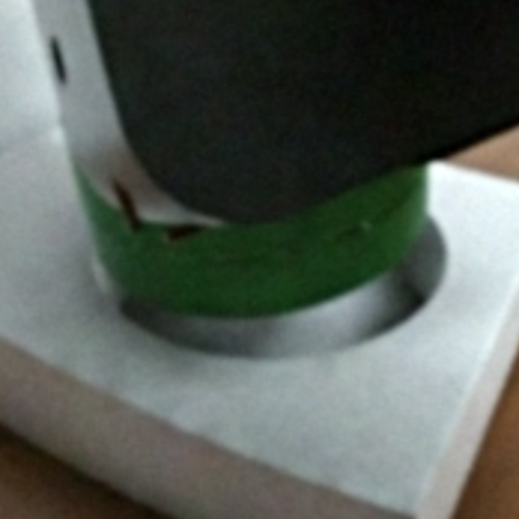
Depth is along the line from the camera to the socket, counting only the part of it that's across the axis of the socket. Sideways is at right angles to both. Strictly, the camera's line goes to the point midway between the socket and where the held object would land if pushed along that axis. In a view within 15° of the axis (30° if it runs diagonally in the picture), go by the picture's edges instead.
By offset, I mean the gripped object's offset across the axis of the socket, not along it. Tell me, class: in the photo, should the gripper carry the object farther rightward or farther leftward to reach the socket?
It should carry it farther rightward.

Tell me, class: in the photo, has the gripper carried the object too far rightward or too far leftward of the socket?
It has carried it too far leftward.

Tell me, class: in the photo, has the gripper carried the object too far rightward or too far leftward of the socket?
It has carried it too far leftward.

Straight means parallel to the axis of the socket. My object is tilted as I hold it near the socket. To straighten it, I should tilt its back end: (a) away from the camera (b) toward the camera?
a

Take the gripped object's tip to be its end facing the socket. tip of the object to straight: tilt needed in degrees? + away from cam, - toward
-5.4°

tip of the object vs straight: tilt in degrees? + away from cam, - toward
+5.4°

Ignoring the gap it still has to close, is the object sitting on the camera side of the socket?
No

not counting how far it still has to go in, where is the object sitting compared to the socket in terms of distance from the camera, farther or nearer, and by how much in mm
farther, 3.1 mm

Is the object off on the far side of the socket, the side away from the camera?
Yes

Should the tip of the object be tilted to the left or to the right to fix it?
The tip should be tilted to the left.
